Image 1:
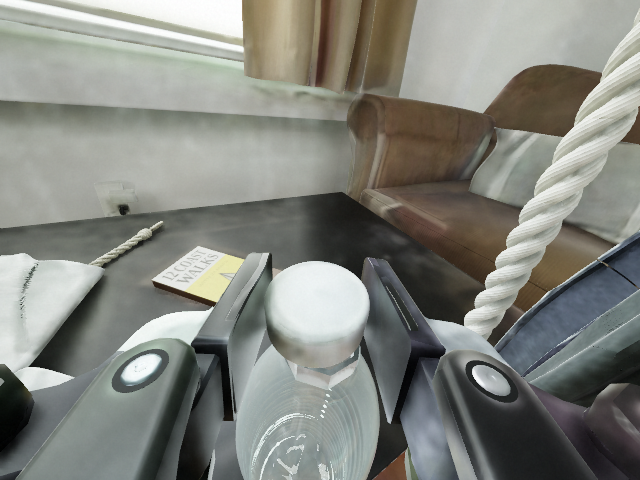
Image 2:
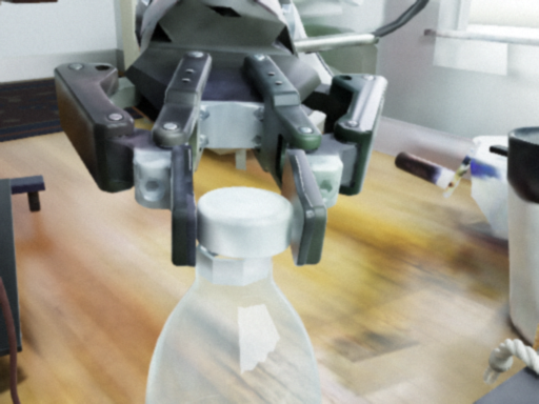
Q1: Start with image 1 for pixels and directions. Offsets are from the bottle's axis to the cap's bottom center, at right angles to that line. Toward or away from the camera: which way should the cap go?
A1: Toward the camera
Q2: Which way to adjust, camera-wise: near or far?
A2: Near.
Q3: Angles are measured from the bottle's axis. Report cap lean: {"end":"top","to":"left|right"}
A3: {"end":"top","to":"left"}
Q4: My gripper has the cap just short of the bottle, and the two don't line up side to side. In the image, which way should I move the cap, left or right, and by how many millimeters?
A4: Right, 3.1 mm
